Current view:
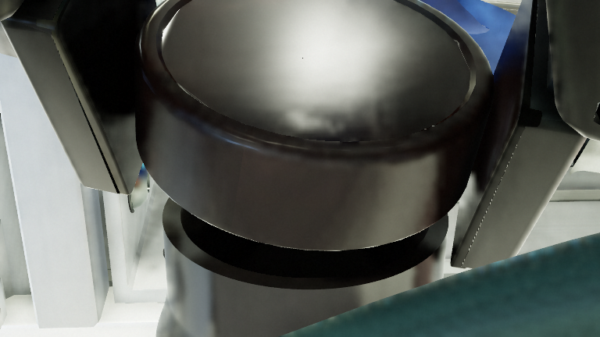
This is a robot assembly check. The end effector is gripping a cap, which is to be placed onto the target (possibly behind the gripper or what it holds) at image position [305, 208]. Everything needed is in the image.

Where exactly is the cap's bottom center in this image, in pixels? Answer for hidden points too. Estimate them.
(305, 135)
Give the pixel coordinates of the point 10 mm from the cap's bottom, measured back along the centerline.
(314, 72)
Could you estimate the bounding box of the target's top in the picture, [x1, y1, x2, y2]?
[162, 150, 448, 287]
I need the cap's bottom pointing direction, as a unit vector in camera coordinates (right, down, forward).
[-0.11, 0.78, 0.62]
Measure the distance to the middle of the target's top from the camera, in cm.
11.5 cm
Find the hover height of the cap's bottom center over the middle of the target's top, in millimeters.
11.2
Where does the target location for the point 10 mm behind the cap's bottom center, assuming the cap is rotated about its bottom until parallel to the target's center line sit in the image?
(305, 64)
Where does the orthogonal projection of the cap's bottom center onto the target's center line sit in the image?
(305, 135)
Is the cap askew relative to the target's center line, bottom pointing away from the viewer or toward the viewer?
Away
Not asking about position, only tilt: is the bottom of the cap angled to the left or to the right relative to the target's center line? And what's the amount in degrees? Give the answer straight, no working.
6 deg left
